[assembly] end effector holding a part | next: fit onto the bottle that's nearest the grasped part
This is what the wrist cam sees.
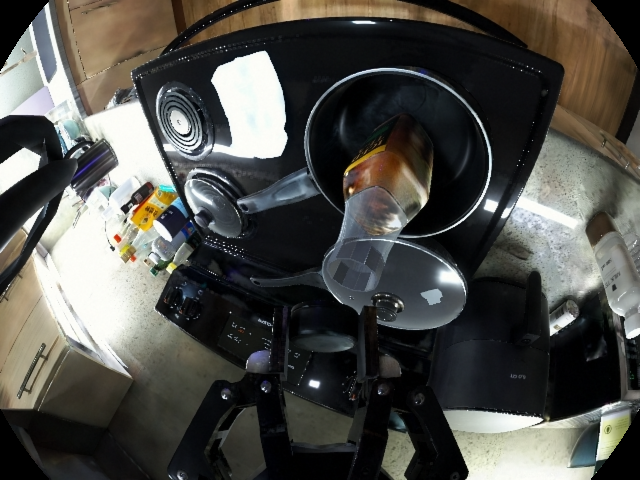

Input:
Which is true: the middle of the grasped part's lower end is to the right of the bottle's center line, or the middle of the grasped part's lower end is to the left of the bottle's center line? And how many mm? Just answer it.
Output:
5.6 mm left

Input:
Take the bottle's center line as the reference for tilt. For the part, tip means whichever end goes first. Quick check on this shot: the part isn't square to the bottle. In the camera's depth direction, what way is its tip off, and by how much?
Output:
Away from the camera, 4°

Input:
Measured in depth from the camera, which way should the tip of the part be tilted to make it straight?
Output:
Toward the camera

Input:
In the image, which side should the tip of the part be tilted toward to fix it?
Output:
Right

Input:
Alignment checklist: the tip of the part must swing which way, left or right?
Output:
right

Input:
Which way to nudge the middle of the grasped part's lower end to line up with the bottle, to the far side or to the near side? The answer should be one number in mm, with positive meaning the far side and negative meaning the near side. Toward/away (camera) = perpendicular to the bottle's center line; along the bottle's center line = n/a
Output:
-6.7

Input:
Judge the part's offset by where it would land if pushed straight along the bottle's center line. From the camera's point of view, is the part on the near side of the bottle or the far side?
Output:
The far side.

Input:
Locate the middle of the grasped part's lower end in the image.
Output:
[325, 313]

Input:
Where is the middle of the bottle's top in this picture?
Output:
[351, 275]

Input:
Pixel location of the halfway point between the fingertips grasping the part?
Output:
[325, 312]

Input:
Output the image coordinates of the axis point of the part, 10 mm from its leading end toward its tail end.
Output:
[324, 329]

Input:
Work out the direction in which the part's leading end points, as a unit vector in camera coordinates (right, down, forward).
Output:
[0.05, -0.75, 0.66]

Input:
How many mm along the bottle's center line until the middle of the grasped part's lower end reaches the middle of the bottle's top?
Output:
27.3 mm

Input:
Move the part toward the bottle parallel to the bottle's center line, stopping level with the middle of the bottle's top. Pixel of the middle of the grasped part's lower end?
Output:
[341, 277]

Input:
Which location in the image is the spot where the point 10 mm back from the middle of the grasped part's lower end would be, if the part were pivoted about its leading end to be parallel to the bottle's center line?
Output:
[318, 327]

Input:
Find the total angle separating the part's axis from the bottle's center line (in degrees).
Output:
20
